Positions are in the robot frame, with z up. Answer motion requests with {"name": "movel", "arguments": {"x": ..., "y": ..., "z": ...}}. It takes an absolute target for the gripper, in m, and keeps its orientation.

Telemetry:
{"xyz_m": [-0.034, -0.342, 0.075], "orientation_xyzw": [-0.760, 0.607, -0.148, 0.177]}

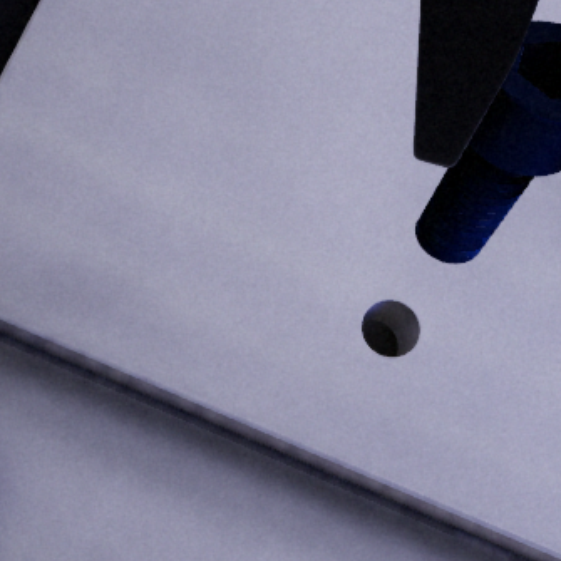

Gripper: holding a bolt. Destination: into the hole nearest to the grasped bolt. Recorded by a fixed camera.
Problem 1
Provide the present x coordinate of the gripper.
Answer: -0.034
